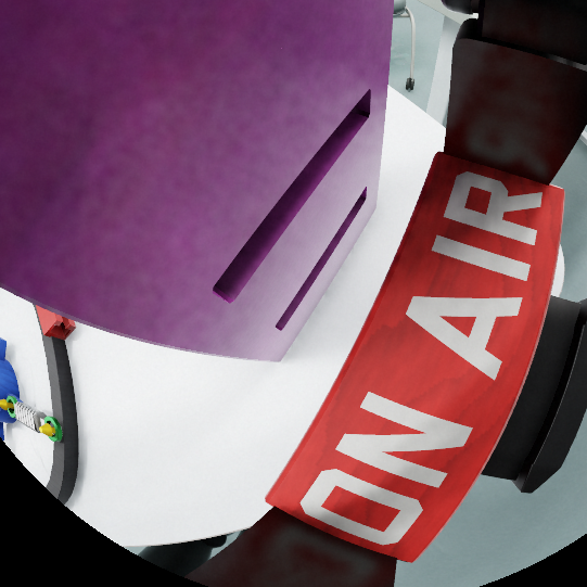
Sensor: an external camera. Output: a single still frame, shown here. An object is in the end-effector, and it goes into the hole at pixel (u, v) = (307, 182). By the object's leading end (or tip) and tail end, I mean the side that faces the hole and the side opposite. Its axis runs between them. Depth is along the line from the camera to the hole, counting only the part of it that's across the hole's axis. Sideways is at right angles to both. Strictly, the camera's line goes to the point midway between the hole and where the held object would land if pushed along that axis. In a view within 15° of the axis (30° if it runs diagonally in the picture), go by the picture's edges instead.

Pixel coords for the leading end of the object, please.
(363, 333)
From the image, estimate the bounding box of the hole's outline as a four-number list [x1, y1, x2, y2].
[209, 86, 371, 304]
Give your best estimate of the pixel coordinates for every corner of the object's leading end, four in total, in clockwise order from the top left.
(436, 146), (433, 178), (285, 480), (259, 502)
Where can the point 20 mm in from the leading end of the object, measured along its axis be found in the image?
(471, 373)
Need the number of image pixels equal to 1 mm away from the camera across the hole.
1.6
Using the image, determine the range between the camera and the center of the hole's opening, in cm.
8.0 cm
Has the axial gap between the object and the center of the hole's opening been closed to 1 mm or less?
no
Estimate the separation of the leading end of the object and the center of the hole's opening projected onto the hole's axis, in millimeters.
31
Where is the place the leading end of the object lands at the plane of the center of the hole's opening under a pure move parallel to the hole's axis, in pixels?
(226, 248)
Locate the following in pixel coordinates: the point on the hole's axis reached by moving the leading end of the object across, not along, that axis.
(417, 233)
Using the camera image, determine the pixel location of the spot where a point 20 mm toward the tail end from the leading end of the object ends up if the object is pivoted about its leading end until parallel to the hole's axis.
(465, 378)
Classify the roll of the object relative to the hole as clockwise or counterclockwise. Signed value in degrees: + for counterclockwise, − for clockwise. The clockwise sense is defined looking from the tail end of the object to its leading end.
+7
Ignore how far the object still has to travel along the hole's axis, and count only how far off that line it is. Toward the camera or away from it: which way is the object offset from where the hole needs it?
Toward
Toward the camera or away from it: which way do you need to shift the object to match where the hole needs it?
Away
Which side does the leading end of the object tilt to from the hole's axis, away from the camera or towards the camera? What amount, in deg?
6 deg away
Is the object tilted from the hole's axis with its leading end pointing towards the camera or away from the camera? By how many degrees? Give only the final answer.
6 deg away
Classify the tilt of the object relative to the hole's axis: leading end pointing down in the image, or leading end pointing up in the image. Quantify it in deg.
5 deg down
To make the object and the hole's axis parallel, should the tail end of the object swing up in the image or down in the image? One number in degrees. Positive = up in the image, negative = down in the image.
-5
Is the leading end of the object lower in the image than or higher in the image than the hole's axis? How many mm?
23 mm lower
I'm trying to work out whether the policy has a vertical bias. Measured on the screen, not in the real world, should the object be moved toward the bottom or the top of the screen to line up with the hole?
Top
